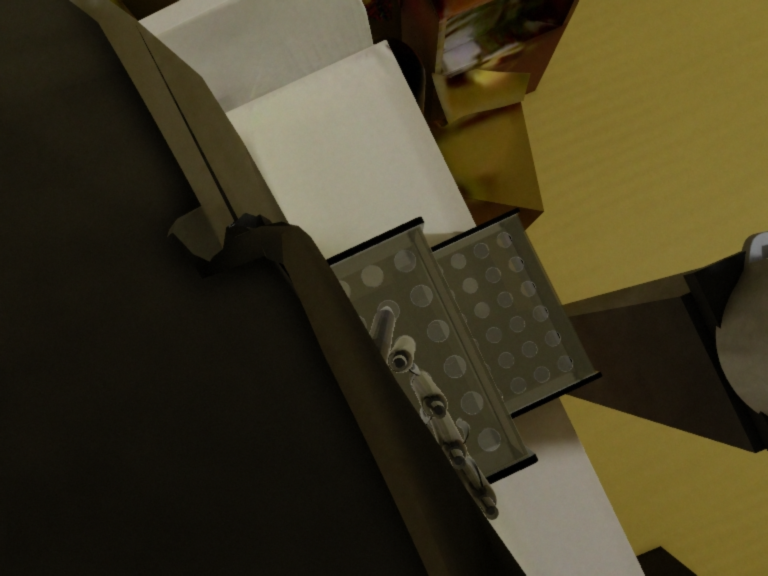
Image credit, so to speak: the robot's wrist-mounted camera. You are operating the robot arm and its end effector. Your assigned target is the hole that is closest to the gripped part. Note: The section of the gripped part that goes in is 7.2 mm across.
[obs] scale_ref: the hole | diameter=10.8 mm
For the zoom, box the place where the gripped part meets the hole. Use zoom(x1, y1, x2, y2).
zoom(340, 250, 440, 350)
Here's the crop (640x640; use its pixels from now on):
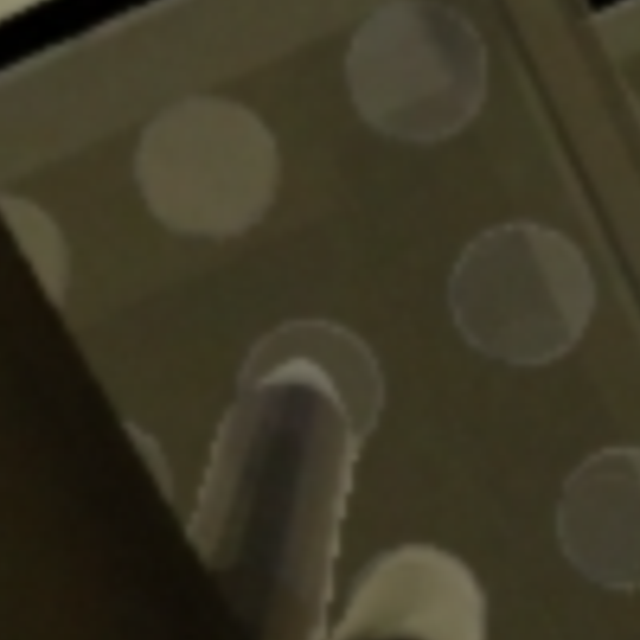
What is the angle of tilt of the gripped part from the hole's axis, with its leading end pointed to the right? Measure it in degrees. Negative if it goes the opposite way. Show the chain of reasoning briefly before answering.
Leading end at (302, 379)
30 mm back along its center line: (270, 509)
If it were straight, that would be at (286, 352)
The difference has a component of 17.1 px to the left
At about 13.95 px/mm, that's 17.1 / 13.95 = 1.2 mm
Its rear end leans asin(1.2 / 30) = 2° that way, so its leading end points to the right
Answer: +2
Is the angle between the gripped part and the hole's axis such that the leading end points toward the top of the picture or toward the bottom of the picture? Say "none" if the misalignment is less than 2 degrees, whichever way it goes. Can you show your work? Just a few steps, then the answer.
Leading end at (302, 379)
30 mm back along its center line: (270, 509)
If it were straight, that would be at (286, 352)
The difference has a component of 155.0 px toward the bottom of the picture
At about 13.96 px/mm, that's 155.0 / 13.96 = 11.1 mm
Its rear end leans asin(11.1 / 30) = 22° that way, so its leading end points toward the top of the picture
Answer: Up
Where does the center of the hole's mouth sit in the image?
(310, 390)
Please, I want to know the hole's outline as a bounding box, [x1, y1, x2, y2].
[244, 324, 377, 457]
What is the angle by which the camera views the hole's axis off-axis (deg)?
4 degrees
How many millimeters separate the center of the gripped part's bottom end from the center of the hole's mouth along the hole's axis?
Unclear when looking along the axis: roughly 0 to 14 mm. A look from the side would help.
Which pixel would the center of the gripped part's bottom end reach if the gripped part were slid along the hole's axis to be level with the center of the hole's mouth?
(307, 386)
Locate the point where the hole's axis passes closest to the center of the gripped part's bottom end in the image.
(306, 383)
